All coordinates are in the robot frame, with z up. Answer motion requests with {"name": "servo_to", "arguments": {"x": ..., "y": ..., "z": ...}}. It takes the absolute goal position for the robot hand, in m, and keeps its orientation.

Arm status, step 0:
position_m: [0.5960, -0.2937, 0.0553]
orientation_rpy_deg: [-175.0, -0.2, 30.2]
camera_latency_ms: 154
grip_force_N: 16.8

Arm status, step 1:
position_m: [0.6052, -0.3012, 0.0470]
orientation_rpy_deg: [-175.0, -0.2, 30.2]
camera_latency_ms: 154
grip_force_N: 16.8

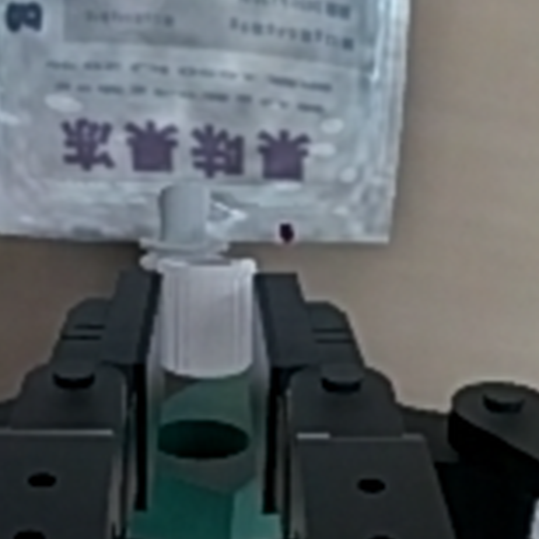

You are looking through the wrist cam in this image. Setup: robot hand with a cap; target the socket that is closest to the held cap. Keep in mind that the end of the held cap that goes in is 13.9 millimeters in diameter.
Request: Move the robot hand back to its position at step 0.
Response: {"name": "servo_to", "arguments": {"x": 0.5960, "y": -0.2937, "z": 0.0553}}
